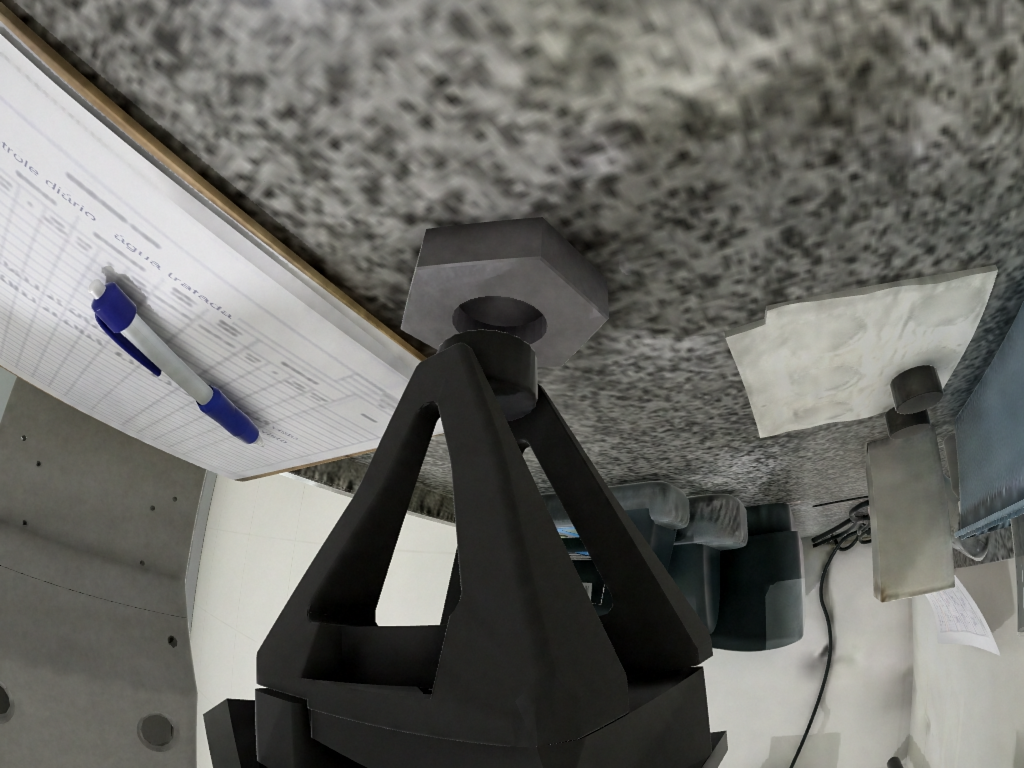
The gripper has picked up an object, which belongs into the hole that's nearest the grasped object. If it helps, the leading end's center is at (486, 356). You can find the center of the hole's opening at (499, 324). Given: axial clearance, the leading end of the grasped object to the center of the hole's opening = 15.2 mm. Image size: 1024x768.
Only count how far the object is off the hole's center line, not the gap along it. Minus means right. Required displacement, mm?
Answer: -2.5 mm
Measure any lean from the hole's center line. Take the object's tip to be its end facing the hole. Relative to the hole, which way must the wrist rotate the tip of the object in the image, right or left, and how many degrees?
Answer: Right, 3 degrees
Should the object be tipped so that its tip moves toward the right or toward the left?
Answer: Its tip should move toward the right.
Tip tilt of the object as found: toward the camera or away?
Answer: As found, the tip is tilted 3° away from the camera.
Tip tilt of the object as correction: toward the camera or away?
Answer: As correction, the tip should be tilted 3° toward the camera.
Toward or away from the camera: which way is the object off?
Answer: Toward the camera
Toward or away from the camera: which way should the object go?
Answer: Away from the camera
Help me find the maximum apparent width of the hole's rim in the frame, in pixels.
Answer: 96 px
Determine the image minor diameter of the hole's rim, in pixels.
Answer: 52 px
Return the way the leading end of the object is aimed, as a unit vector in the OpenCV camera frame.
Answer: [0.02, -0.87, 0.48]
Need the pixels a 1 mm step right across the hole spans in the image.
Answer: 3.6
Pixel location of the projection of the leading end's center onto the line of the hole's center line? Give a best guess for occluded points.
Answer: (495, 372)
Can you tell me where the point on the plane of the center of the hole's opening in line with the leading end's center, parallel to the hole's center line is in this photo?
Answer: (492, 306)
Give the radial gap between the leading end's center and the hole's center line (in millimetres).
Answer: 8.5 mm
